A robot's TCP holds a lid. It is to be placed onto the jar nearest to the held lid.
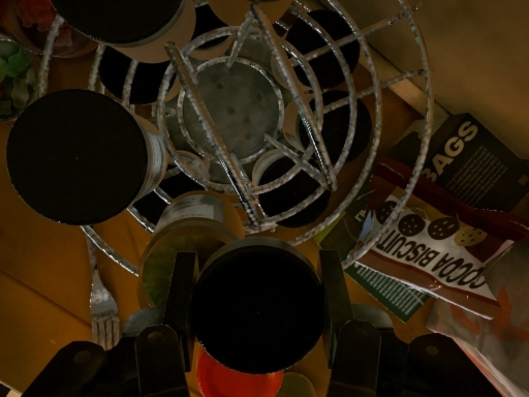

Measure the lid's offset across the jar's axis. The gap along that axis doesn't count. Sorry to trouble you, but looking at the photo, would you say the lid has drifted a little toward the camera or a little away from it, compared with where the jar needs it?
away
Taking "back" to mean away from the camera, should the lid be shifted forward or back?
forward
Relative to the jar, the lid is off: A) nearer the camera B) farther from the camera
B
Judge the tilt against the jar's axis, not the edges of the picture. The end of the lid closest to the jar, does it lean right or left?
It leans right.
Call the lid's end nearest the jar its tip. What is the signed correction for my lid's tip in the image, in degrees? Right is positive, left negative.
-4.5°
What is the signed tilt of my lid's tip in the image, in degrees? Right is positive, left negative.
4.5°
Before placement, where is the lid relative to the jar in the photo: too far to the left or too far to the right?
It's too far to the right.
